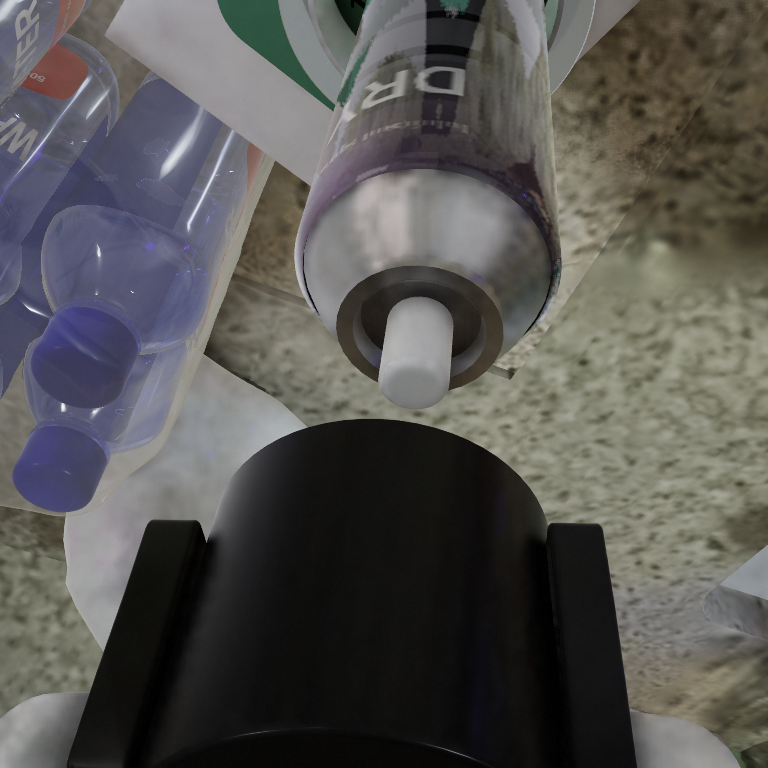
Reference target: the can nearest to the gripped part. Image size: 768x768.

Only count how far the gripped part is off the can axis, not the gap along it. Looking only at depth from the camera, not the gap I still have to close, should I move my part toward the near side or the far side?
Toward the near side.

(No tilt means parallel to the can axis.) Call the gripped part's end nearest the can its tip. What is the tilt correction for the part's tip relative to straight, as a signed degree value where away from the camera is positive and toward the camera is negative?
-7°

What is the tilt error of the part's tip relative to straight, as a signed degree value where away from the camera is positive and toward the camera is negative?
+7°

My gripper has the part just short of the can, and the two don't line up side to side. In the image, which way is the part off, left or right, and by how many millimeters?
Left, 1.9 mm

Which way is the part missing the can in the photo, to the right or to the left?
It's missing it to the left.

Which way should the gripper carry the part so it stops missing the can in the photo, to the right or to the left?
It should carry it to the right.
